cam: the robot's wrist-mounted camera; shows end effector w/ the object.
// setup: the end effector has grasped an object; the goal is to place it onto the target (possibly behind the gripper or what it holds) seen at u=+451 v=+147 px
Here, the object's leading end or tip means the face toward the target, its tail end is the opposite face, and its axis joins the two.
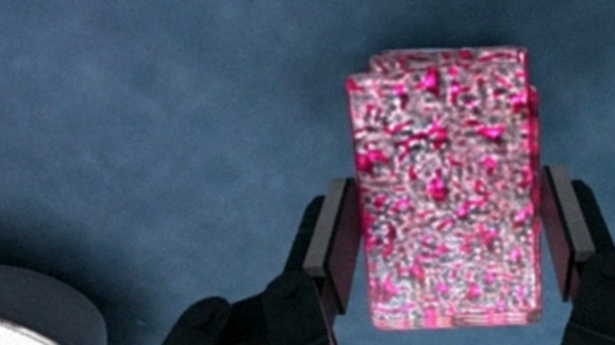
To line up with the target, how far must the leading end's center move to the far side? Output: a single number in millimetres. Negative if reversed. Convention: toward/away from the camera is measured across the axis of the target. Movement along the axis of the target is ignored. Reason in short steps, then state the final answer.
Leading end at (454, 212), target at (451, 147)
Gap along the axis ≈ 42.6 mm
Pushed straight on, it lands at (451, 145)
Its miss has a component of 1.7 px to the near side
Scale that way ≈ 1.9 px/mm
Offset = 1.7 / 1.9 = 0.9 mm
So: 0.9
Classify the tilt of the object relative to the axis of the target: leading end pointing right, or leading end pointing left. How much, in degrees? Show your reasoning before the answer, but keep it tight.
Leading end at (454, 212)
10 mm back along its center line: (454, 223)
If it were straight, that would be at (456, 232)
The difference has a component of 0.7 px left
At about 3.02 px/mm, that's 0.7 / 3.02 = 0.2 mm
Its tail end leans asin(0.2 / 10) = 1° that way, so its leading end points right
So: 1 deg right
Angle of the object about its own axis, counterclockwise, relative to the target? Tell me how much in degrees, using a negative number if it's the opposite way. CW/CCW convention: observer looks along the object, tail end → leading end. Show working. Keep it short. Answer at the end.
Across its leading end, its midline runs from (369, 216) to (540, 208)
Matched to the target, that would run from (370, 218) to (540, 206)
So it's rolled about 1° clockwise
So: -1
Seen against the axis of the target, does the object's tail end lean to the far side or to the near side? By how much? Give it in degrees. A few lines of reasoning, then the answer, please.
If it were straight, the object would be seen about 43° from end-on
It's seen about 20° from end-on
Its tail end leans 43 - 20 = 23° to the near side, so its leading end points to the far side
So: 23 deg to the near side
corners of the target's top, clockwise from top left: (365, 56), (520, 44), (518, 217), (397, 226)
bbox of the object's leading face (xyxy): [358, 82, 541, 329]
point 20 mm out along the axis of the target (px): (452, 175)
